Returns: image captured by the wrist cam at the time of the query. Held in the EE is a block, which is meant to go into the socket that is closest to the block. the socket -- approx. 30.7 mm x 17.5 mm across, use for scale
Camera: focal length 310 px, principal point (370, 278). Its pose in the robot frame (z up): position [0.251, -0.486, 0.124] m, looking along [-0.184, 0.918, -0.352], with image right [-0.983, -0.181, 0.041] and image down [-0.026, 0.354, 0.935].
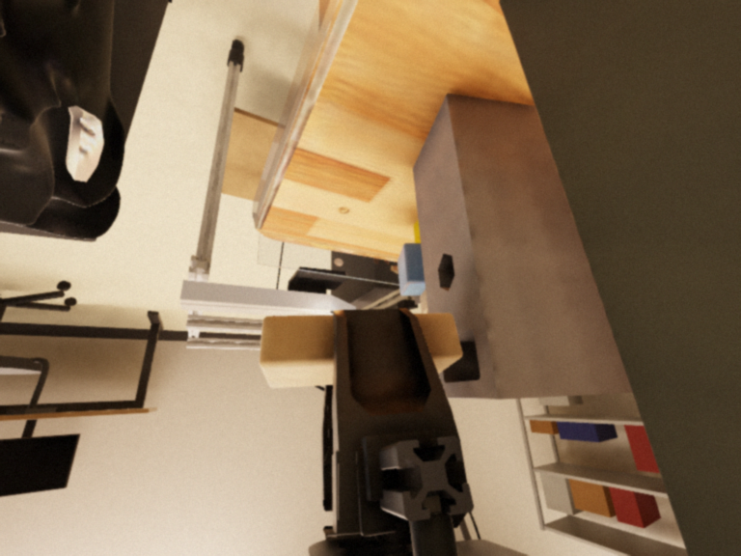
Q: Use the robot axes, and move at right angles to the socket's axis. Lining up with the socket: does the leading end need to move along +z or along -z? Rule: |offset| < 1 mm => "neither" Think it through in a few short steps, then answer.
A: Move down in the image ≈ 3.8 mm, along [0.00, 0.12, 0.99]
Move farther from the camera ≈ 7.9 mm, along [0.00, 0.99, -0.12]
z: 3.8 × 0.99 + 7.9 × -0.12 = 2.8 mm
=> +z
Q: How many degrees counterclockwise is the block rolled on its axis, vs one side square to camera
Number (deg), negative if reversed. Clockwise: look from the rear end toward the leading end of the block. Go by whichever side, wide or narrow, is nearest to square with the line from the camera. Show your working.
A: Across its leading end, its midline runs from (439, 327) to (448, 369)
Square to the camera, that would run from (441, 326) to (445, 370)
So it's rolled about 18° counterclockwise
=> 18
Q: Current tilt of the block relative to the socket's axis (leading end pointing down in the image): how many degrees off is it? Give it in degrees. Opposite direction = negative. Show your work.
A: Leading end at (443, 347)
50 mm back along its center line: (302, 352)
If it were straight, that would be at (302, 350)
The difference has a component of 2.8 px down in the image
At about 3.09 px/mm, that's 2.8 / 3.09 = 0.9 mm
Its rear end leans asin(0.9 / 50) = 1° that way, so its leading end points up in the image
=> -1
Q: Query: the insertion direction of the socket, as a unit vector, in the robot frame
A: [-1.00, 0.00, 0.00]
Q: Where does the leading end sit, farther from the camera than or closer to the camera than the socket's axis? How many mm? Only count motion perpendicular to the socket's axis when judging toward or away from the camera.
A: closer, 7.9 mm
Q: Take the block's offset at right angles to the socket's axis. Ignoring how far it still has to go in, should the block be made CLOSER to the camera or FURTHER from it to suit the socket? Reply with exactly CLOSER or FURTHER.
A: FURTHER
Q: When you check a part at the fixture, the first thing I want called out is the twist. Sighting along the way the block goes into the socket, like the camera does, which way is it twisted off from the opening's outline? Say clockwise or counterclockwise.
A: counterclockwise
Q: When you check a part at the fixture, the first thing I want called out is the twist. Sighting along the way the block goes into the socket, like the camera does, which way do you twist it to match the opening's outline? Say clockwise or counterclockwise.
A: clockwise
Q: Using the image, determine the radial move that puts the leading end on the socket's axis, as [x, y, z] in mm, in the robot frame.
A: [0.0, 8.3, 2.9]
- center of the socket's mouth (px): (457, 358)
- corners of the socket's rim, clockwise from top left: (439, 341), (472, 327), (481, 379), (444, 383)
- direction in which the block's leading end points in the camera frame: [0.98, 0.01, 0.19]
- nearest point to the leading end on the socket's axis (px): (435, 358)
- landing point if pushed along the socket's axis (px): (466, 347)
